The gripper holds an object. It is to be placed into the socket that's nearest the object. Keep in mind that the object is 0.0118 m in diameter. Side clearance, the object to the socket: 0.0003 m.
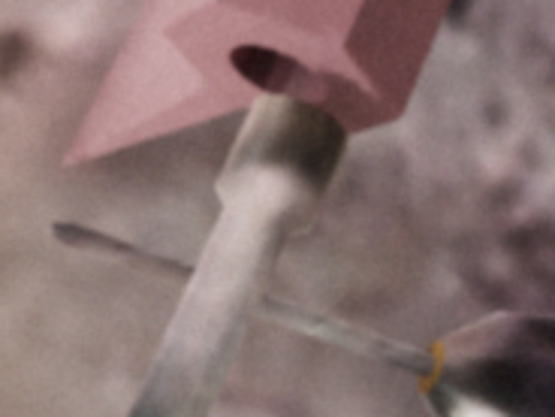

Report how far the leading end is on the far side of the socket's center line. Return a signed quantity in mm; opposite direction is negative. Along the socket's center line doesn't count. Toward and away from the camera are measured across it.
-3.2

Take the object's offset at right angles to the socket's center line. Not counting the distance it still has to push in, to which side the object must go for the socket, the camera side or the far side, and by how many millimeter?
To the far side, 3.2 mm.

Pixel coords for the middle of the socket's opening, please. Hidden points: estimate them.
[277, 74]

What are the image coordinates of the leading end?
[301, 122]

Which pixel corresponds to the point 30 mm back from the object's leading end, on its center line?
[196, 354]

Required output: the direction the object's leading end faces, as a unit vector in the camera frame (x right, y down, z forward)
[0.42, -0.81, 0.41]

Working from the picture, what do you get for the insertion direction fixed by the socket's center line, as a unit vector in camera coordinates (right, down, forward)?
[0.41, -0.82, 0.40]

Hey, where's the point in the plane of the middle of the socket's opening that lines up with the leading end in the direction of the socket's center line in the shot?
[319, 81]
